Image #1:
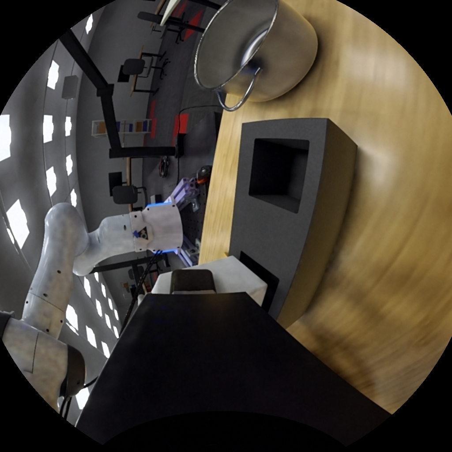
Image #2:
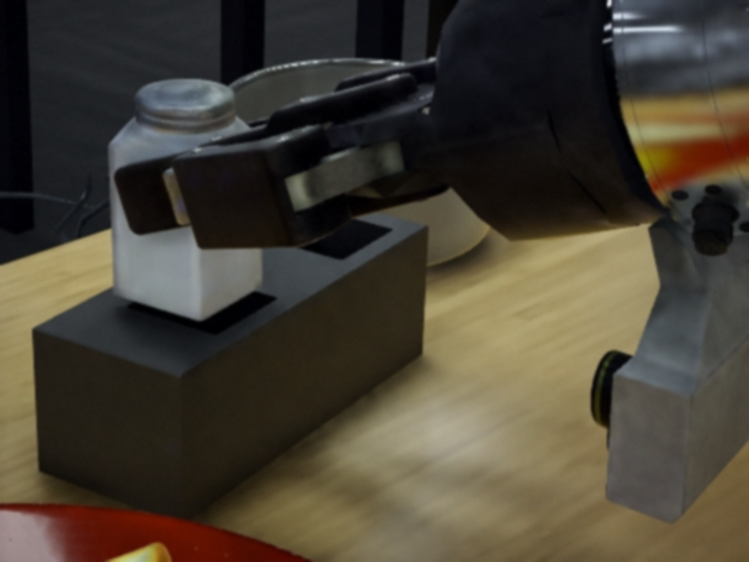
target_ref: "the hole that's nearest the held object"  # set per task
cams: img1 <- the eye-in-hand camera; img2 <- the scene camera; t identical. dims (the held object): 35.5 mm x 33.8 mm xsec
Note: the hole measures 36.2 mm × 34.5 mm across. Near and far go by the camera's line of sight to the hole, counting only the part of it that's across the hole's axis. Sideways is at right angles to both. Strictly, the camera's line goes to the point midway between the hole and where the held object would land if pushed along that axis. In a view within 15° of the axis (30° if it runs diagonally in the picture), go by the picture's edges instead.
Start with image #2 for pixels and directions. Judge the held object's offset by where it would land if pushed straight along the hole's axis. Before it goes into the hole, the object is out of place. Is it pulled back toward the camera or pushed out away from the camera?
Pulled back
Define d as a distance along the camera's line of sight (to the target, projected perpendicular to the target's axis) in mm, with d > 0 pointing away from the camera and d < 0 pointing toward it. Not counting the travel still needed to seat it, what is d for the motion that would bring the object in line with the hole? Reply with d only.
1.1
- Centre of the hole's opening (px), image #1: (253, 284)
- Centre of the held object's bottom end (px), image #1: (245, 287)
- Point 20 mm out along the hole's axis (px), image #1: (229, 294)
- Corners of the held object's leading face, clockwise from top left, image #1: (232, 254), (268, 284), (256, 320), (228, 290)
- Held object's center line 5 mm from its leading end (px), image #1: (239, 290)
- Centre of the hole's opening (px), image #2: (202, 302)
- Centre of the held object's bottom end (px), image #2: (188, 290)
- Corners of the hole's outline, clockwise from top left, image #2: (124, 306), (190, 271), (279, 298), (216, 335)
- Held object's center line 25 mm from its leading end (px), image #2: (187, 218)
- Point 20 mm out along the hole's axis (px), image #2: (202, 245)
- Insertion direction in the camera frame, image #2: [-0.03, 0.91, 0.41]
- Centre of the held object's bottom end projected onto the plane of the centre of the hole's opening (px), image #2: (188, 303)
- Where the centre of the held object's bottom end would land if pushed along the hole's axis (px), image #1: (250, 285)
